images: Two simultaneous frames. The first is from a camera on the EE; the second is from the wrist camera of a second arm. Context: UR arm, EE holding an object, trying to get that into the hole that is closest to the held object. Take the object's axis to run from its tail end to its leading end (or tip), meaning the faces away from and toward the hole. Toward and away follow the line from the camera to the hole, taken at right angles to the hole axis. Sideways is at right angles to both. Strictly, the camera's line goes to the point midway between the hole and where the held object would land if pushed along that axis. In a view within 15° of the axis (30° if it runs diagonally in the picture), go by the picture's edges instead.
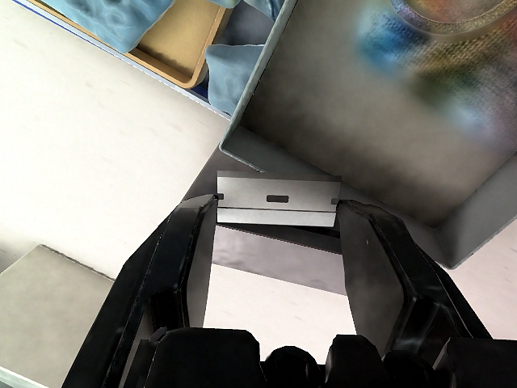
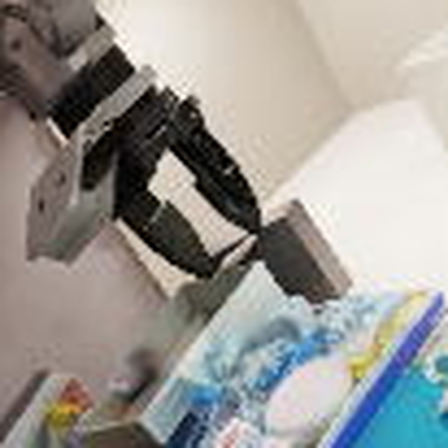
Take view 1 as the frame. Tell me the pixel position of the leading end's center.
(275, 224)

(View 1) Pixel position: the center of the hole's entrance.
(318, 230)

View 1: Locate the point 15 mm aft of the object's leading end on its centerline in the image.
(278, 185)

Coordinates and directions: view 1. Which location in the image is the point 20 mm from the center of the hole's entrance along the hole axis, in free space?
(334, 182)

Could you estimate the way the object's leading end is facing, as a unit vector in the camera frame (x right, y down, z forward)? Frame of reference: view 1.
[-0.05, 0.86, 0.51]

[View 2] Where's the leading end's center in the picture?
(241, 245)

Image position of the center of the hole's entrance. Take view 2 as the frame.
(232, 260)

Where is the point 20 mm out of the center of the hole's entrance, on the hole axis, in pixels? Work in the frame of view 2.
(217, 283)

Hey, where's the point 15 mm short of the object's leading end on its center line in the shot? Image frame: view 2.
(232, 260)

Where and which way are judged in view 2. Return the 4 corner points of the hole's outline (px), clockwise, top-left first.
(207, 271), (254, 244), (258, 250), (211, 276)

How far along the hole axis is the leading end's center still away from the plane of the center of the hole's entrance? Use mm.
3.3 mm

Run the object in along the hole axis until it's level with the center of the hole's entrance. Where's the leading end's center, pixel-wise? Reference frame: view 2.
(244, 241)

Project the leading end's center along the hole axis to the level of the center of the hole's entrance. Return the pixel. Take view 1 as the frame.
(273, 231)

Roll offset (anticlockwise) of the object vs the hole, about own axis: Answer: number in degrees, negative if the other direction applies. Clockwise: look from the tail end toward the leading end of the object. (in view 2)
8

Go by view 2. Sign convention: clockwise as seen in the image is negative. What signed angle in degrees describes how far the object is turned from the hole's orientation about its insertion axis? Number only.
8

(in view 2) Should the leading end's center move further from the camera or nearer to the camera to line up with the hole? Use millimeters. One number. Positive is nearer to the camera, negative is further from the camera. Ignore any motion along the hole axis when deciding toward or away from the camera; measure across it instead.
-17.2

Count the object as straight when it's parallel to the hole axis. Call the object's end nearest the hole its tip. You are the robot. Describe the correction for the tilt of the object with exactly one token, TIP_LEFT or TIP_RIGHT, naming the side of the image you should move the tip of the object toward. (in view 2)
TIP_RIGHT

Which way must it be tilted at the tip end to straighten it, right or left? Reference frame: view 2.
right

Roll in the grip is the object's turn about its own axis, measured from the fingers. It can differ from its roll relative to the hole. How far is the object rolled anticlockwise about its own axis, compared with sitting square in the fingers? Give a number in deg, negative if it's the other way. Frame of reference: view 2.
1

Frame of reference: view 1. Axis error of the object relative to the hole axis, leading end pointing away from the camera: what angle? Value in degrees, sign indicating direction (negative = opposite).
0
